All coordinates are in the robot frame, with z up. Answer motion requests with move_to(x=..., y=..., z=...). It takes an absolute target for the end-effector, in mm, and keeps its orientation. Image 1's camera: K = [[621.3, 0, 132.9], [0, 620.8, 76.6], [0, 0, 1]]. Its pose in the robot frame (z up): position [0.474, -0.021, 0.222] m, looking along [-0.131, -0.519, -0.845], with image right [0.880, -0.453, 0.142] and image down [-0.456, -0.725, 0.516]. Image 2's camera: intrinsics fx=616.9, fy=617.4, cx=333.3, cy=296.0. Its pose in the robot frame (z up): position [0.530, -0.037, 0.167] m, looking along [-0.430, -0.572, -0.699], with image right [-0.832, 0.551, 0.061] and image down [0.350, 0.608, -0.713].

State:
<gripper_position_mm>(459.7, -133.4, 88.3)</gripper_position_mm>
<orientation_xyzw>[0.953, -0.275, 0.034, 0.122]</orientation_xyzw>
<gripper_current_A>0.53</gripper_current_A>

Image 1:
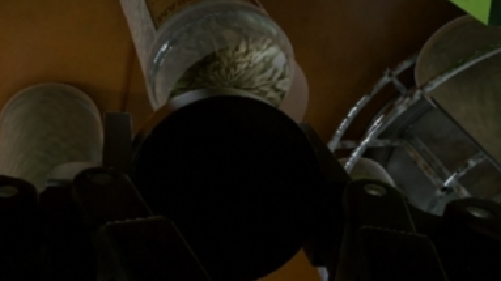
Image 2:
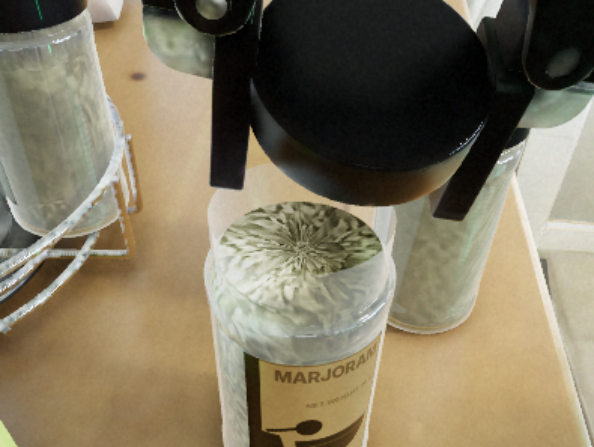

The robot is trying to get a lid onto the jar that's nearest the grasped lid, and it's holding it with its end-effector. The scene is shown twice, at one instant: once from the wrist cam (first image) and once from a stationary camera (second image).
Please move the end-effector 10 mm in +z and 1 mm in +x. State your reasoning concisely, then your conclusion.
Now at (459.7, -133.4, 88.3)
Move by (1.0, 0.0, 10.0)
x: 459.7 + 1.0 = 460.7
y: -133.4 + 0.0 = -133.4
z: 88.3 + 10.0 = 98.3
Answer: move_to(x=460.7, y=-133.4, z=98.3)
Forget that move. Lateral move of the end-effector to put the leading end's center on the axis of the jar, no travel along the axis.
move_to(x=471.8, y=-134.3, z=88.3)
